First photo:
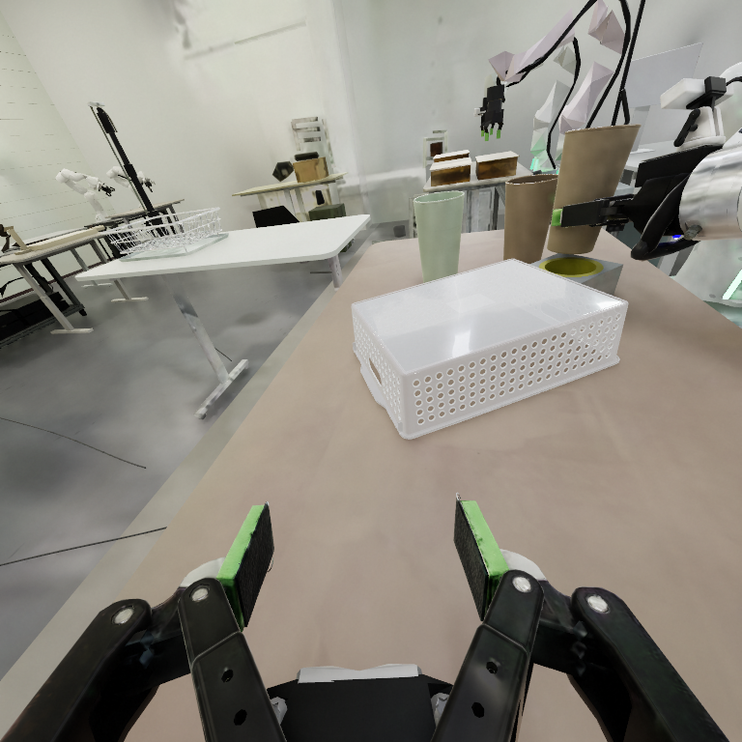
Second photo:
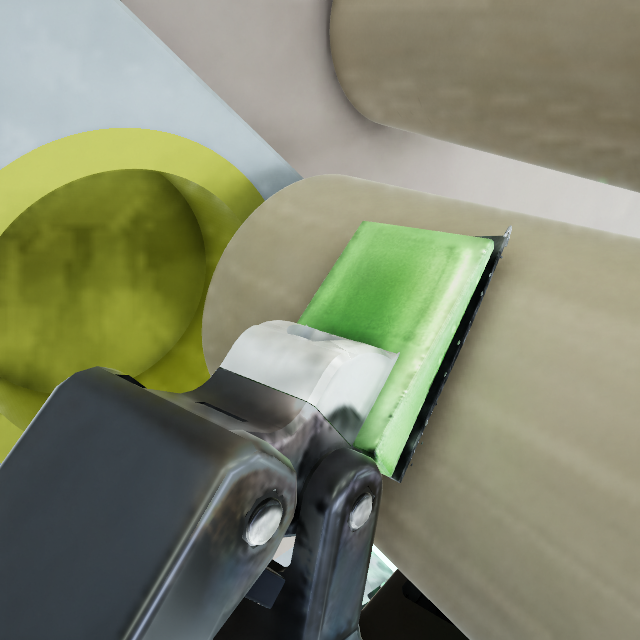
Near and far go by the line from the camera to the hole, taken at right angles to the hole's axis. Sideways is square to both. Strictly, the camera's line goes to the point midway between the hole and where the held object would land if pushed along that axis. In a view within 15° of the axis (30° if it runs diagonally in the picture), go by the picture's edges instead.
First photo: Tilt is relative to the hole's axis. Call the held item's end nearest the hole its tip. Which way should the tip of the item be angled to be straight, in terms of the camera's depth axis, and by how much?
Away from the camera, 6°
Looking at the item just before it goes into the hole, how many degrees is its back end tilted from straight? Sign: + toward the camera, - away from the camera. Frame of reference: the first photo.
-6°
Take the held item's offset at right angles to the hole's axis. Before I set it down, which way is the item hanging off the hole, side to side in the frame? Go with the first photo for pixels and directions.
Left
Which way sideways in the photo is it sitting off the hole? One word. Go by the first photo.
left
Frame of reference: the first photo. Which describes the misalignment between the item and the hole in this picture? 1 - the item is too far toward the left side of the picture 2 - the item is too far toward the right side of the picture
1
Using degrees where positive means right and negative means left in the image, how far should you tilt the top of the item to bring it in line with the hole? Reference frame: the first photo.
-3°
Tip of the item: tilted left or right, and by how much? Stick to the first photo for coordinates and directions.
Left by 3°
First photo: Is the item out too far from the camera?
Yes
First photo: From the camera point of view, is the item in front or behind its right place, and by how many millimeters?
Behind, 40.3 mm
